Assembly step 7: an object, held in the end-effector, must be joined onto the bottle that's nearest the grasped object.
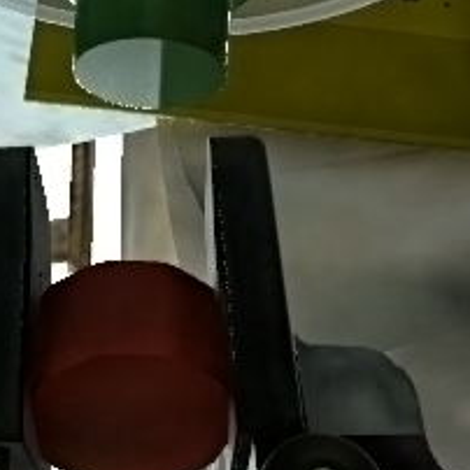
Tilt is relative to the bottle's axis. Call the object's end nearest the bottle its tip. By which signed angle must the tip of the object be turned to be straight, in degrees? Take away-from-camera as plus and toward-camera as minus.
-30°
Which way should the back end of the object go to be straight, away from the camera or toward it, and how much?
Away from the camera, 30 degrees.
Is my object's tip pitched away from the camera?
Yes.
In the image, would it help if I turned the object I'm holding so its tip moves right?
Yes
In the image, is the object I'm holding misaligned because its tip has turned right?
No
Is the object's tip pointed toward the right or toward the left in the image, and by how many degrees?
Toward the left, 4°
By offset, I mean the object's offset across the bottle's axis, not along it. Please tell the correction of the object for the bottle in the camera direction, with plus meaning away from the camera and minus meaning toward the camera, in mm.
-1.9 mm
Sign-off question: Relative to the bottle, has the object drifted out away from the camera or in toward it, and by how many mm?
Out away from the camera, 1.9 mm
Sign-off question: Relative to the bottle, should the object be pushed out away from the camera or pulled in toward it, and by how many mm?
In toward the camera, 1.9 mm
